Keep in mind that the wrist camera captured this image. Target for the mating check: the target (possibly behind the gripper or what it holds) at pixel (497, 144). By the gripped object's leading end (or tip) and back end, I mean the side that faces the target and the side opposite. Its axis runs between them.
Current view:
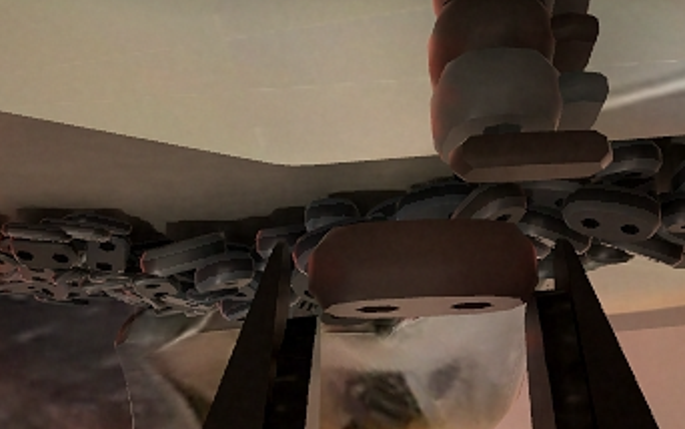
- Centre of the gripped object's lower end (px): x=422, y=233
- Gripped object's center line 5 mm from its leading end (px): x=424, y=284
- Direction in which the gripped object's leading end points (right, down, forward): [-0.05, -0.93, 0.36]
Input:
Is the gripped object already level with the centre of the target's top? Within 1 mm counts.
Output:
No
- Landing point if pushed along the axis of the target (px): x=416, y=132
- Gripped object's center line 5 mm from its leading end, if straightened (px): x=425, y=284
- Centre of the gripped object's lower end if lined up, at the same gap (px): x=506, y=240
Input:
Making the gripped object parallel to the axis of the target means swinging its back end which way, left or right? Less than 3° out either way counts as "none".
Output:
none
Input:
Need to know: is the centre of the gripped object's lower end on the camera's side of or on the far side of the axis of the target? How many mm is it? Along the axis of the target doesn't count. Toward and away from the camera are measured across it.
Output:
Camera's side, 6 mm
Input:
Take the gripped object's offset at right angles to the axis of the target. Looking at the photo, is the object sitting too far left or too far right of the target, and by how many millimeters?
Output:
Too far left, 8 mm
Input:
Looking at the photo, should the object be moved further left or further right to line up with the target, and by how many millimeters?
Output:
Further right, 8 mm
